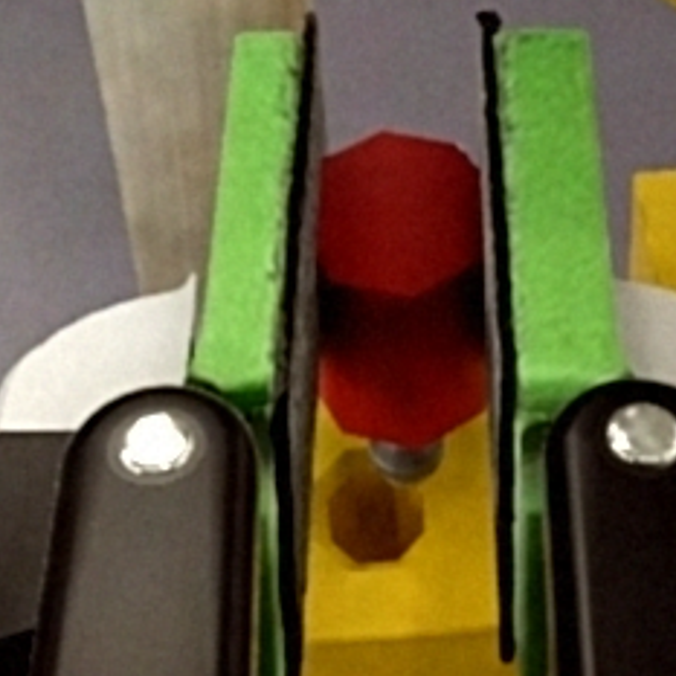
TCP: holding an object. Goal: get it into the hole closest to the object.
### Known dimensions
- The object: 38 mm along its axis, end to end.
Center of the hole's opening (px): (374, 506)
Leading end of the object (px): (407, 472)
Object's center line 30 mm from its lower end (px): (399, 270)
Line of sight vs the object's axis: 30.8 degrees
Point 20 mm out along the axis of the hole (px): (362, 374)
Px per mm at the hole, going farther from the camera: 10.2
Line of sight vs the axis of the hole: 31.2 degrees
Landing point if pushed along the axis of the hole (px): (408, 482)
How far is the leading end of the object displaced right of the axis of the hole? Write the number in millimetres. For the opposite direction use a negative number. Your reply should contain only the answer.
3.3
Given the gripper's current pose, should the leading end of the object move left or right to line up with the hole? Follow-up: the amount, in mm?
Left, 3.3 mm
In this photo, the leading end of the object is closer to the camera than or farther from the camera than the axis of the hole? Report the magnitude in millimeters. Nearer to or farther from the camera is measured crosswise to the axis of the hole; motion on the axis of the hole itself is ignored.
Farther, 2.0 mm
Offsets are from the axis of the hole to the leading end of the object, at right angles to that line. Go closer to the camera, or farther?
Closer.
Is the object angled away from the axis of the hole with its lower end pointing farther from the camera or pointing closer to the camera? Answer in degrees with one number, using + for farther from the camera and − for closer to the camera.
1.3
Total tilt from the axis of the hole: 1.6 degrees
